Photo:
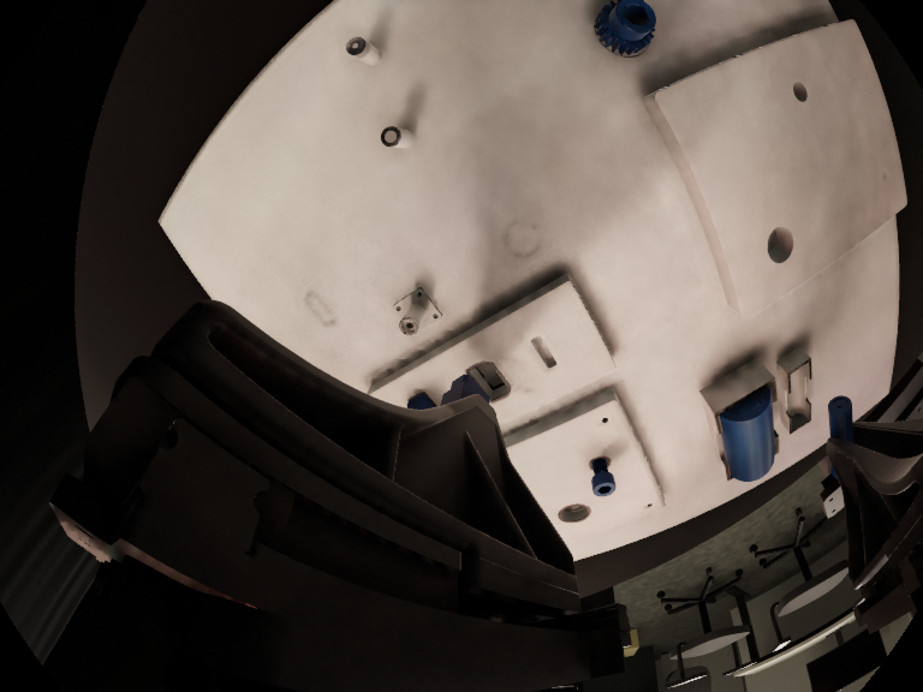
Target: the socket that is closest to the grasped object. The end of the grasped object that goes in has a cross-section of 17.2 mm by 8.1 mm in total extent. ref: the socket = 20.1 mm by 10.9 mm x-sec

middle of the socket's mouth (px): [490, 381]
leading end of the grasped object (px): [472, 390]
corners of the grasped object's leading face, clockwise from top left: [452, 381], [466, 372], [491, 399], [477, 407]
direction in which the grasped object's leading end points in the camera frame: [0.11, -0.48, 0.87]
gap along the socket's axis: 13.7 mm
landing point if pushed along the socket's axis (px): [474, 373]
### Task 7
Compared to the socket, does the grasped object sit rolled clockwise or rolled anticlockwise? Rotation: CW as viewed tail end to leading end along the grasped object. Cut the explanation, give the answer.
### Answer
anticlockwise
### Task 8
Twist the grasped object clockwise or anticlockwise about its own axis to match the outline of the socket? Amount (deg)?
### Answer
clockwise, 5°
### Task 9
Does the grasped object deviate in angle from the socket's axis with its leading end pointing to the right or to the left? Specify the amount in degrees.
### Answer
0°
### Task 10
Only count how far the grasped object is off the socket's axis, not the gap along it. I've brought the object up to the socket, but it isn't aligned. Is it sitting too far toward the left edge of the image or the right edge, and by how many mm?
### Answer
The left edge, 7.5 mm
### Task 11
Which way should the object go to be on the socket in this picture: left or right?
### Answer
right
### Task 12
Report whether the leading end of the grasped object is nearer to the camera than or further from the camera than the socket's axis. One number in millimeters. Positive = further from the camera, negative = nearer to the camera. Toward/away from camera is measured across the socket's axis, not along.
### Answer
-3.6
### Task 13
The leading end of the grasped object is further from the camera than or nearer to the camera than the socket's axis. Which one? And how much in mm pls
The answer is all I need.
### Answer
nearer, 3.6 mm
